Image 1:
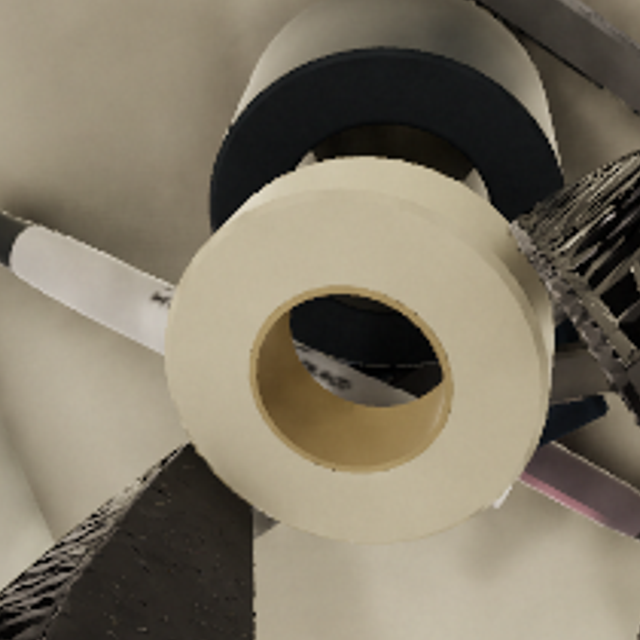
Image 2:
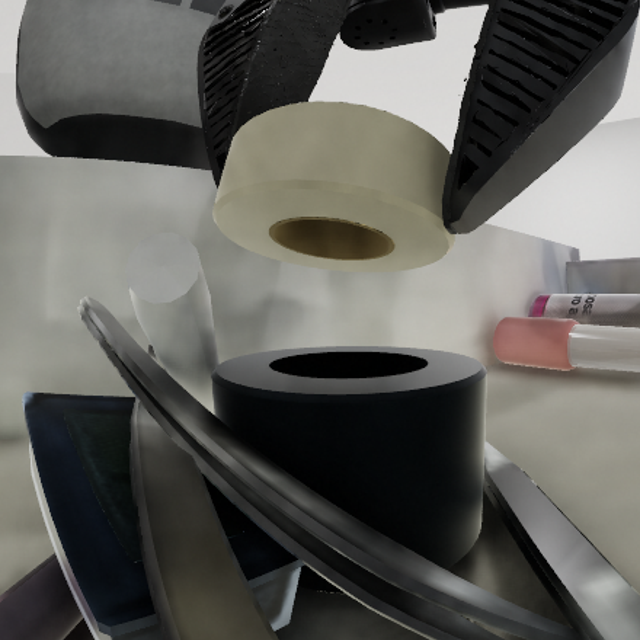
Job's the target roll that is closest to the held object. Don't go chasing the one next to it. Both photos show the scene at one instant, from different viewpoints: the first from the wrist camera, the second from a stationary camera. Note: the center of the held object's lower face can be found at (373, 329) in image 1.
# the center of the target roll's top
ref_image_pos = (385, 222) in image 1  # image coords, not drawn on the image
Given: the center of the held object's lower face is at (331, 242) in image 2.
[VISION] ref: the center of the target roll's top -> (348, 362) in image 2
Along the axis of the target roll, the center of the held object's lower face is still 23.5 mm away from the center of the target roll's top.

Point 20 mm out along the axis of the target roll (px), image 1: (378, 293)
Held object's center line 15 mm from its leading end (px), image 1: (351, 379)
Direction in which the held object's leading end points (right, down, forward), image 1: [0.19, -0.28, 0.94]
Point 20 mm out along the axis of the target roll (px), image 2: (347, 260)
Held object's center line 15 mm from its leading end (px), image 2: (342, 174)
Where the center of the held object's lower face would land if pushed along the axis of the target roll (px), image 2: (331, 363)
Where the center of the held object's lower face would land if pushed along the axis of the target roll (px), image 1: (383, 243)
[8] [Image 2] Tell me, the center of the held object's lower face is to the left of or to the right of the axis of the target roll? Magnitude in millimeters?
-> Left, 3 mm
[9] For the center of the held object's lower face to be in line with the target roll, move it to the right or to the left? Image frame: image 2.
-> Right
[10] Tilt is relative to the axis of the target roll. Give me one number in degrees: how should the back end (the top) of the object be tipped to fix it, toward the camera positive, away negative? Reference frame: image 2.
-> +10°
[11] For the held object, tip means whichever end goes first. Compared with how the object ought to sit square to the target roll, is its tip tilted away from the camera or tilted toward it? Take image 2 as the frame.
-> Toward it
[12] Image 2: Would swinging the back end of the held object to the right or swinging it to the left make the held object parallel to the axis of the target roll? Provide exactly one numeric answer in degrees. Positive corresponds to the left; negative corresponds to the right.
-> 6
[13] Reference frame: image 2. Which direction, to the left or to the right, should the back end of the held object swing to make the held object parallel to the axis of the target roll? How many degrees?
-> Left, 6°
